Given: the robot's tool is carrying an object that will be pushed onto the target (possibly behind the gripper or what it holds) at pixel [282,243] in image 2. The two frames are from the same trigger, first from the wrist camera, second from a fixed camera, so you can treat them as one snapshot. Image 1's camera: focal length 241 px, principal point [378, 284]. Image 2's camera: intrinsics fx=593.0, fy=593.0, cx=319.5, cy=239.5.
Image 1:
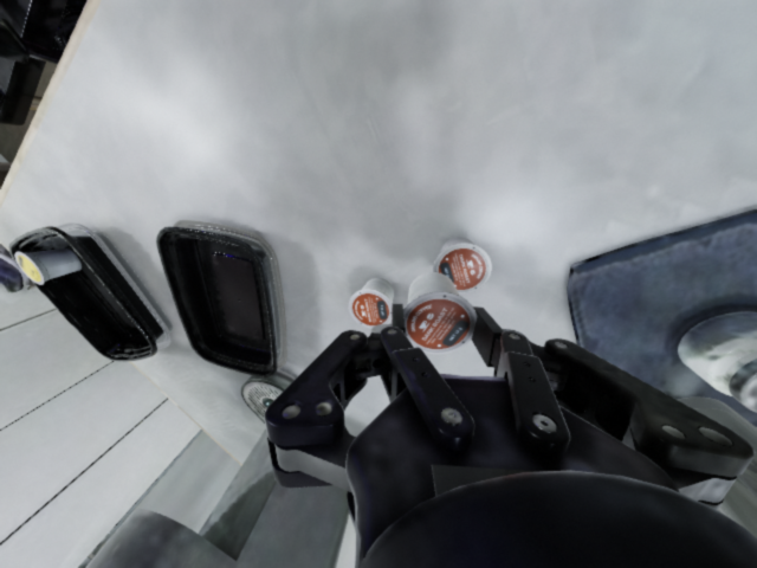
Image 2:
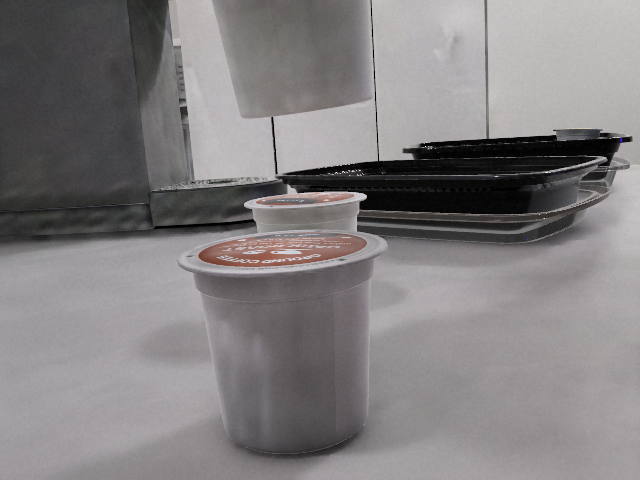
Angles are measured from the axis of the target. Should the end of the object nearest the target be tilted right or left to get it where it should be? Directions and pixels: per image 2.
left

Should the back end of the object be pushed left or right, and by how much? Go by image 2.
Right, 5°

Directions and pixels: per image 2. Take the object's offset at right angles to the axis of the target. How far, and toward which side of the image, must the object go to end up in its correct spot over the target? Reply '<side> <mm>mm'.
left 8.9mm

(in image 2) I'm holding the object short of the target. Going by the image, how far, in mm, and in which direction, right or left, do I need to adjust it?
8.9 mm, left

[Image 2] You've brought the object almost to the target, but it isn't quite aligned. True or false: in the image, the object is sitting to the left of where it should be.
False

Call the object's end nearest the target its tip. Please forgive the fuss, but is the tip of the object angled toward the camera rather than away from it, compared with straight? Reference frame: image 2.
No

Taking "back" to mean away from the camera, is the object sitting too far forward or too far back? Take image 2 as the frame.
too far back

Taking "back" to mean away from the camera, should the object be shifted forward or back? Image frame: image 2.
forward

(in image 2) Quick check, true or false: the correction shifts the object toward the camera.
True
